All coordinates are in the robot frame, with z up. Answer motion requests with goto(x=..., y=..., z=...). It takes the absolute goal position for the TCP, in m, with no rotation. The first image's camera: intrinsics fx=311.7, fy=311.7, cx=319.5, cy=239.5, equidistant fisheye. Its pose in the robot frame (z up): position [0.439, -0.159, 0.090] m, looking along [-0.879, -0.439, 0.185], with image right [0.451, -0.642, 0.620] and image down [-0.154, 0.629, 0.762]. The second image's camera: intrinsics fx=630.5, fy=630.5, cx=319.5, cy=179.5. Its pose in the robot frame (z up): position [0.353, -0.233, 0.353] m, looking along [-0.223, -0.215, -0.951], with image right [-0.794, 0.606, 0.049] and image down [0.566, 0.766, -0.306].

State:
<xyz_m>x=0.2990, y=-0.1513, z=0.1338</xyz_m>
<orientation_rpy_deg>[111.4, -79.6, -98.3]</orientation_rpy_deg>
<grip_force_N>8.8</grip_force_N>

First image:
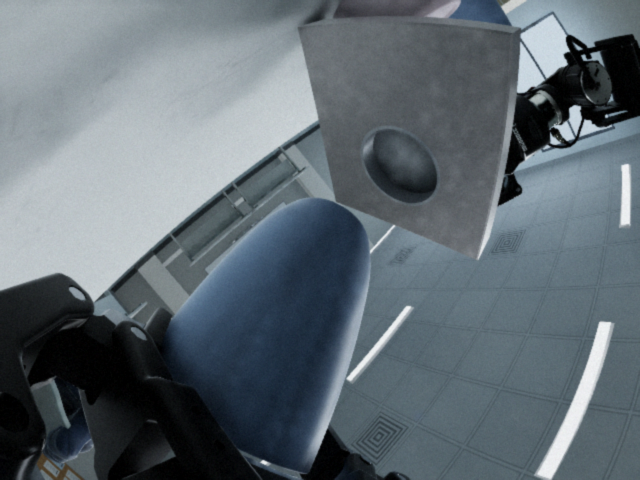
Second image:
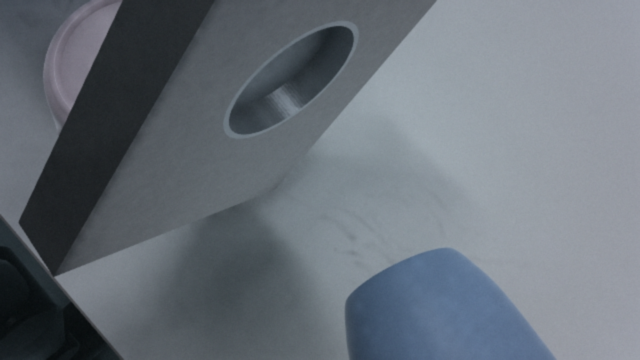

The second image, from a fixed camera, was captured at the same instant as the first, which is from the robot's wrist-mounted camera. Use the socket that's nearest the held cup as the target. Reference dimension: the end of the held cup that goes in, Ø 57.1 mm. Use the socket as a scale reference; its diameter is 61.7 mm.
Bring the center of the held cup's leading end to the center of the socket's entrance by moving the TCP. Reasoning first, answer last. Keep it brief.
Now at x=0.2990, y=-0.1513, z=0.1338
Move by x=-0.0137, y=-0.0864, z=0.0061
x: 0.2990 - 0.0137 = 0.2853
y: -0.1513 - 0.0864 = -0.2377
z: 0.1338 + 0.0061 = 0.1399
Answer: goto(x=0.2853, y=-0.2377, z=0.1399)
